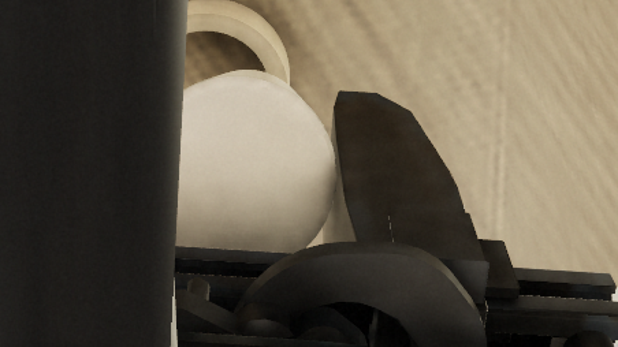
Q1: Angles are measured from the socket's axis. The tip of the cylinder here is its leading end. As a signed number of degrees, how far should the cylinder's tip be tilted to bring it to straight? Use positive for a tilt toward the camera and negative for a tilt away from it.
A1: +17°

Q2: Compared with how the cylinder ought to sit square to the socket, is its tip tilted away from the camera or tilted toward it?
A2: Away from the camera

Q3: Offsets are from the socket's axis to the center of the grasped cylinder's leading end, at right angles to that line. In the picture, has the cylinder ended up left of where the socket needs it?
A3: No
